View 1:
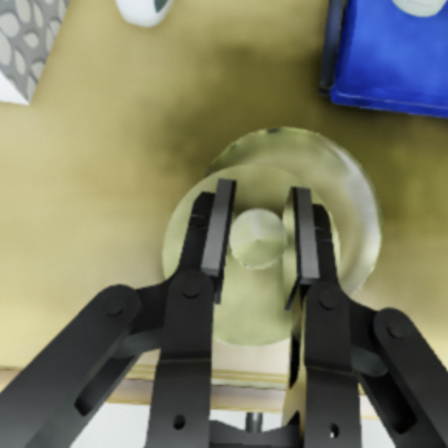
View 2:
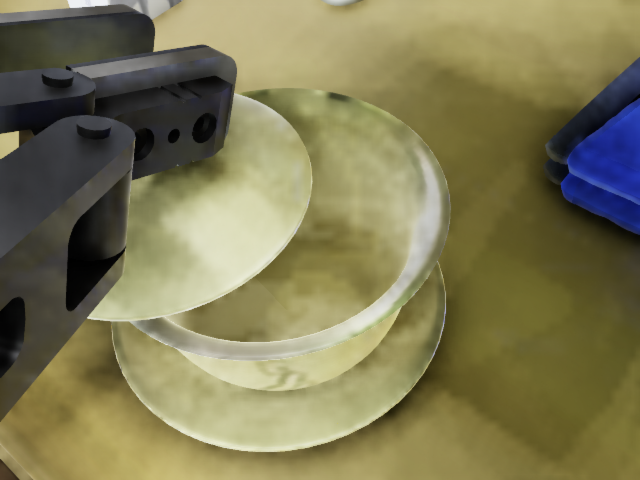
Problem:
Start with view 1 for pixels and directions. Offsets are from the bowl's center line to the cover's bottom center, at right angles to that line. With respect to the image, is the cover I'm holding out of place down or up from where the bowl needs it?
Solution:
down
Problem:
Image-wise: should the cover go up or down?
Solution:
Up
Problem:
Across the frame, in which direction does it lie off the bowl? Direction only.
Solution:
left
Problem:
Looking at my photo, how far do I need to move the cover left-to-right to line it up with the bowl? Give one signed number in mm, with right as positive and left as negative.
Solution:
+17.8 mm
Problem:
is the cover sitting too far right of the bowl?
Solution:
no
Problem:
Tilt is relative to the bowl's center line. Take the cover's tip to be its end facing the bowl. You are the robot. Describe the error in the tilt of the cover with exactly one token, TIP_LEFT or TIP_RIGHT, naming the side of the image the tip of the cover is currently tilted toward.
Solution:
TIP_RIGHT
